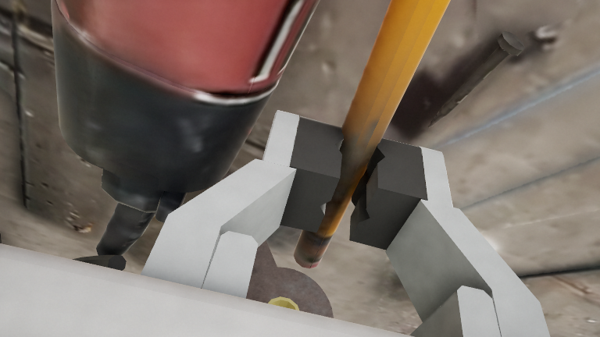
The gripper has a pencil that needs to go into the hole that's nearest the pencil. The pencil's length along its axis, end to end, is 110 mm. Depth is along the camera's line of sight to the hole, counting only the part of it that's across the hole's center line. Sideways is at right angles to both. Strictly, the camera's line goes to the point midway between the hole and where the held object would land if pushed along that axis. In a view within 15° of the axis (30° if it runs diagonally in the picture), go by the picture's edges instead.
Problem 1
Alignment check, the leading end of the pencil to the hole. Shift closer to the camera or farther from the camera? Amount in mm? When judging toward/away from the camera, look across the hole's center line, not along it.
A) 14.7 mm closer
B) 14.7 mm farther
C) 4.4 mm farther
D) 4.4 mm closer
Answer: D

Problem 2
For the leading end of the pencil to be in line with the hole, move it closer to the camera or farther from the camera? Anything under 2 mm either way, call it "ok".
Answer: closer

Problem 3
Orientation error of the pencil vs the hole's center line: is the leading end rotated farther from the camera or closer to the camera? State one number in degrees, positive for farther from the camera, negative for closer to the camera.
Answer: 0

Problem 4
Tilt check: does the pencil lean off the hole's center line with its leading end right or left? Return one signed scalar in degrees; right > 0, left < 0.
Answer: -1

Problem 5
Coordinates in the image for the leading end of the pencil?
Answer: x=305, y=259

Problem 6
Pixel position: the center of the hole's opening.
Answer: x=282, y=315

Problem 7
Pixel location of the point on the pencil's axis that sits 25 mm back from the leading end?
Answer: x=327, y=210

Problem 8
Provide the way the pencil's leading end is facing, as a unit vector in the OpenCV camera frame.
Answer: [-0.21, 0.65, 0.73]

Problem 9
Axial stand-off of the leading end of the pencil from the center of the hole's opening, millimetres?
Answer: 32.1 mm

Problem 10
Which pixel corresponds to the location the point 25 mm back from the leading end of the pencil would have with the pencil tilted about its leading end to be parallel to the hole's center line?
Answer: x=326, y=209

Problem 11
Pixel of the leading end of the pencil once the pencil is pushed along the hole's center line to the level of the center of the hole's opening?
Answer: x=287, y=304
